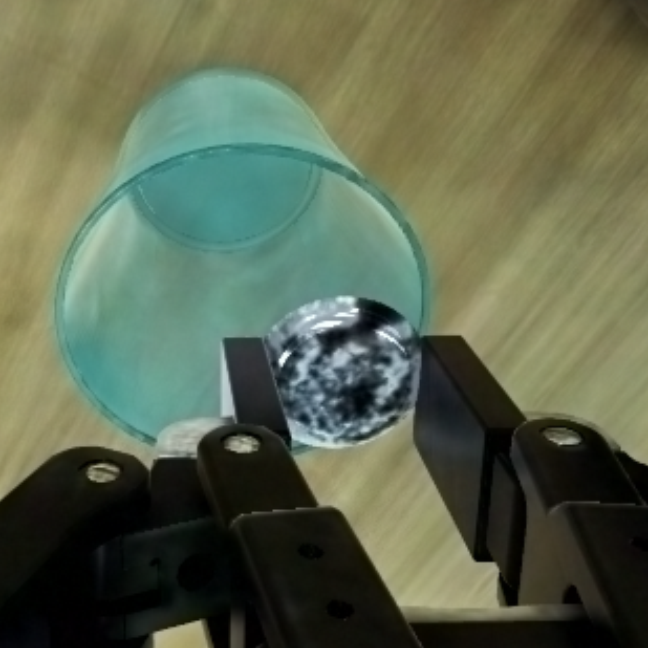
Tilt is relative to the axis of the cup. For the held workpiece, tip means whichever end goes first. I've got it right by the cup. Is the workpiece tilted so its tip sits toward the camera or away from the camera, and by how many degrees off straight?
Tip away from the camera, 4°
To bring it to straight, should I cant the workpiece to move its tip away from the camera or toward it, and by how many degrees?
Tip toward the camera, 4°
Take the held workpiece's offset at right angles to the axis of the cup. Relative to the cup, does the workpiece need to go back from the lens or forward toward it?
Back from the lens, 5 mm.
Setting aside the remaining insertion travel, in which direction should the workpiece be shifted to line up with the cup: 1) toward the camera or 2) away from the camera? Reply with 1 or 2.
2
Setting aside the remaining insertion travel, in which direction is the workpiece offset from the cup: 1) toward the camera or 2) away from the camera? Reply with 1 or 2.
1
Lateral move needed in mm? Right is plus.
-16 mm
